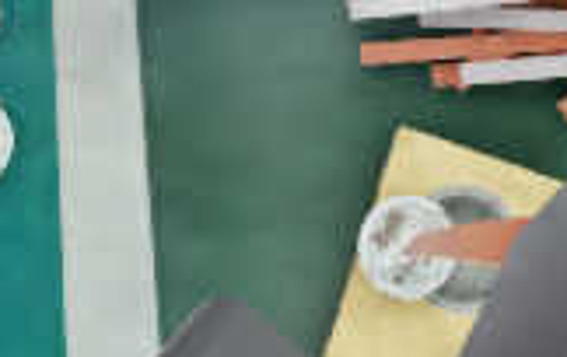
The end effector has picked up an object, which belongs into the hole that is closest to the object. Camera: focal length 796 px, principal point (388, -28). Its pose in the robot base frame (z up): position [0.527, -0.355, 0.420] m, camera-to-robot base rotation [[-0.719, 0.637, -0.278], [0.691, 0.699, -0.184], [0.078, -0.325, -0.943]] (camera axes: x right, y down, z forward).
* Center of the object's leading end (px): (407, 245)
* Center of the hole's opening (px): (463, 247)
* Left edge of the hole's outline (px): (410, 247)
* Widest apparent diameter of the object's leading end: 103 px
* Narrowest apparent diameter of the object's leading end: 96 px
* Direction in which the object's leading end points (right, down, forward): [-0.06, 0.32, 0.95]

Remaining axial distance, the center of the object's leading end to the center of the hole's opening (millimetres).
Hard to tell when looking along the axis: probably 0 to 19 mm. A side view would help.
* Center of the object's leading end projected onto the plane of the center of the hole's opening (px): (406, 245)

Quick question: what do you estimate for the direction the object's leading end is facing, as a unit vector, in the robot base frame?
[-0.02, 0.01, -1.00]

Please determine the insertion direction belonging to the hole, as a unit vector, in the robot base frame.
[0.00, 0.00, -1.00]

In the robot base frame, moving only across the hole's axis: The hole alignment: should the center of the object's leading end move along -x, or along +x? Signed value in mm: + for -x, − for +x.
17.5

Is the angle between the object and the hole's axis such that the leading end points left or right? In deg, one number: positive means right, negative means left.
1.0

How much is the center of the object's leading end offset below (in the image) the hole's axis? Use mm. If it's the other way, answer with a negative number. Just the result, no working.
-0.8
